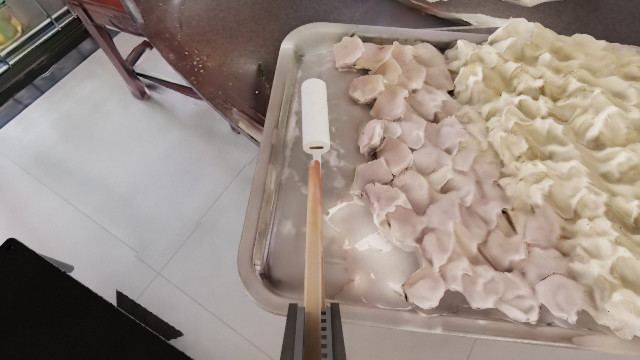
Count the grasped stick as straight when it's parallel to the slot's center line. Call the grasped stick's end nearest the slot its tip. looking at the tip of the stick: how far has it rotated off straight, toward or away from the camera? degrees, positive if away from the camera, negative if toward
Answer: +20°
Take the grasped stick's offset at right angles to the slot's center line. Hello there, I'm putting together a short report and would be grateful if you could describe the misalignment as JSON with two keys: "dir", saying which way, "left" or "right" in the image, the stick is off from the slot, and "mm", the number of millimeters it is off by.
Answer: {"dir": "left", "mm": 1.5}
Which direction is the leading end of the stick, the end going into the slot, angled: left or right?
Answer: right
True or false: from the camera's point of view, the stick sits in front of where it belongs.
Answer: False
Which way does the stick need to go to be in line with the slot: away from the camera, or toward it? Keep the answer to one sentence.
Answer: It needs to go toward the camera.
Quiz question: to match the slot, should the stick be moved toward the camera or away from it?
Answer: Toward it
